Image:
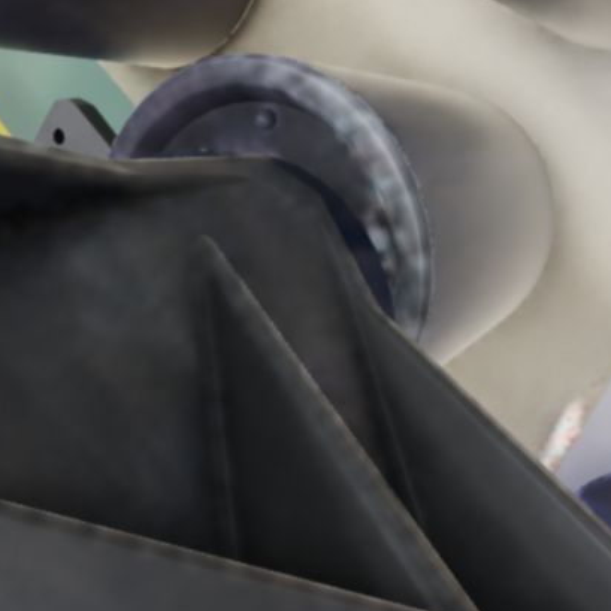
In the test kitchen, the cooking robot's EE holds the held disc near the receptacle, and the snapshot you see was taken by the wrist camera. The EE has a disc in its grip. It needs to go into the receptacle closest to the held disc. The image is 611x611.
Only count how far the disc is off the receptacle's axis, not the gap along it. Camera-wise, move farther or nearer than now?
Farther
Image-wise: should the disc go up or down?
Up
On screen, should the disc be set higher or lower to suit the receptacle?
higher
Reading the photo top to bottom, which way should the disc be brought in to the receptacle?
Toward the top
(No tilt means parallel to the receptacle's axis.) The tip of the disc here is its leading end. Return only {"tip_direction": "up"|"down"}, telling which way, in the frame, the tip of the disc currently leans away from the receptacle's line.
{"tip_direction": "down"}
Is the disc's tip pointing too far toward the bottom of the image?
Yes
